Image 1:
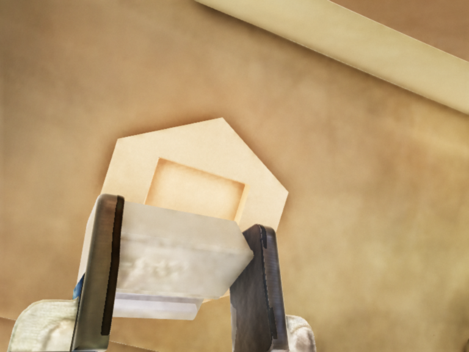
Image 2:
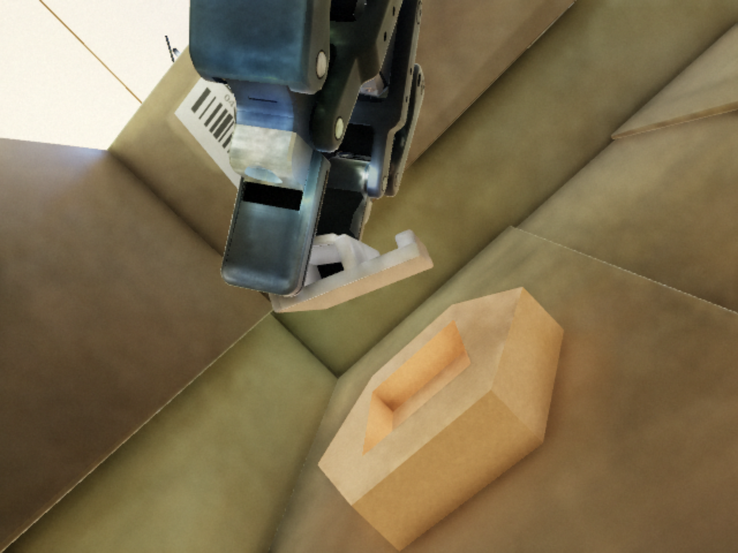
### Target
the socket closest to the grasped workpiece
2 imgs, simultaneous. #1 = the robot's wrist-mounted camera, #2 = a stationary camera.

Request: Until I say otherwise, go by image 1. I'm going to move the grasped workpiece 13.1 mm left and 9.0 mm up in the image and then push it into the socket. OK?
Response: No. That move goes the wrong way. Swing the grasped workpiece's tail end 8.2° left and 25.4° up in the image, pivoting on its leading end. Move the grasped workpiece 13.1 mm right and 9.0 mm up in the image. Then guide it straight in.
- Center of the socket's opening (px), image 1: [191, 216]
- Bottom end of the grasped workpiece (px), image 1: [160, 258]
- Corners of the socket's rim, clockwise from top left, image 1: [158, 156], [250, 185], [223, 273], [129, 249]
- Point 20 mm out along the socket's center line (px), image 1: [194, 224]
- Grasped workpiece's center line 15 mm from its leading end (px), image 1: [166, 290]
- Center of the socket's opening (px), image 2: [413, 380]
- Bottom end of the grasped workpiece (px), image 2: [364, 287]
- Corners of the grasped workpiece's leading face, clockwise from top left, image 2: [273, 314], [421, 255], [434, 267], [324, 309]
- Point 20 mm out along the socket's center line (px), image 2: [371, 338]
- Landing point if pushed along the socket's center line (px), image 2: [443, 367]
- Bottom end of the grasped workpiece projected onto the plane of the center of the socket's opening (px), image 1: [162, 237]
